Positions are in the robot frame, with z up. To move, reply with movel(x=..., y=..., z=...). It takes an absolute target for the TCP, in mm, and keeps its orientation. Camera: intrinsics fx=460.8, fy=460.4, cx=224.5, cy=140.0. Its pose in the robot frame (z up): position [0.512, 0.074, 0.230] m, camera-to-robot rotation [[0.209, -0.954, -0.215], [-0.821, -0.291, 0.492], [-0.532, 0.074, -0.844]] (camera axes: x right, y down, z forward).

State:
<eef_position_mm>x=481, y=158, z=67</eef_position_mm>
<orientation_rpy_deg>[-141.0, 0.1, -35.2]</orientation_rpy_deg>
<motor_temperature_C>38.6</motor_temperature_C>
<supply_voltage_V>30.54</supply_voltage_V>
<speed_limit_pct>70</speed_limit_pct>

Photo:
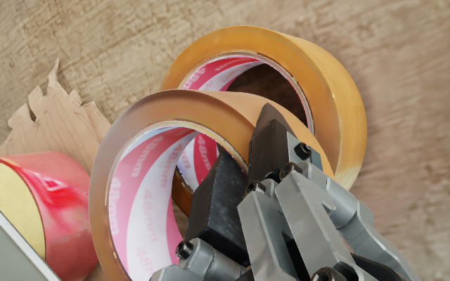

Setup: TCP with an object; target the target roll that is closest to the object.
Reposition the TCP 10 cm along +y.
movel(x=481, y=258, z=67)

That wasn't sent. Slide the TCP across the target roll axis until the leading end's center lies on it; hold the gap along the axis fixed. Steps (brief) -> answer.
Now at x=481, y=158, z=67
Move by x=30, y=10, z=0
x: 481 + 30 = 511
y: 158 + 10 = 168
z: 67 + 0 = 67
So: movel(x=511, y=168, z=67)
